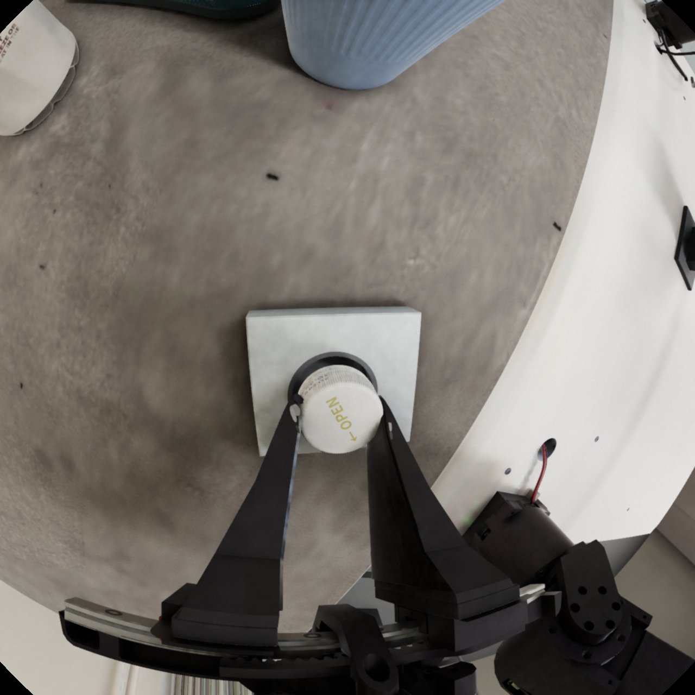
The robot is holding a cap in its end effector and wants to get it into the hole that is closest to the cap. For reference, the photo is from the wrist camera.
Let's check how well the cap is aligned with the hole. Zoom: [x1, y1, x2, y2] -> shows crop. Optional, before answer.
[230, 290, 420, 480]
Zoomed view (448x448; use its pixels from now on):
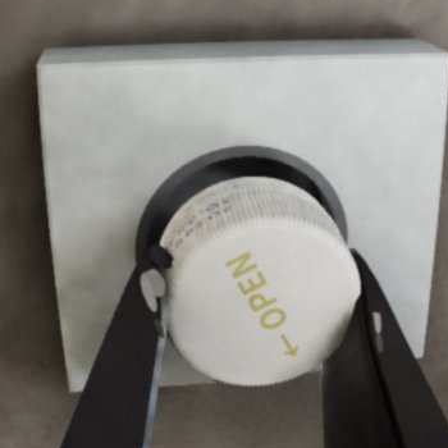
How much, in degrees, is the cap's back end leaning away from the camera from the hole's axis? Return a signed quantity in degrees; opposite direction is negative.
2.2
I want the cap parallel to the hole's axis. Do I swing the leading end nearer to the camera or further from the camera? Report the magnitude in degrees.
further, 2.2°
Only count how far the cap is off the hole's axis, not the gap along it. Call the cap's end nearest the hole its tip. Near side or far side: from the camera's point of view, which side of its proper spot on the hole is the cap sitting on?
Near side
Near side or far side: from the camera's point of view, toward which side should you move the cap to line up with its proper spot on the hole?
Far side
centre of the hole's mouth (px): (243,248)
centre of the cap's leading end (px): (248,260)
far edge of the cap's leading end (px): (276,329)
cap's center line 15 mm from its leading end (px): (264,309)
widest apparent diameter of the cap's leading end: 182 px
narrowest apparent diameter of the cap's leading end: 157 px
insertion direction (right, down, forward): [-0.20, -0.28, 0.94]
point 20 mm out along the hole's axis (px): (265,302)
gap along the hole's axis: 11.6 mm
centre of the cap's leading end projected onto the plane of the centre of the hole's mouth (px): (237,232)
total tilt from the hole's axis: 2.9°
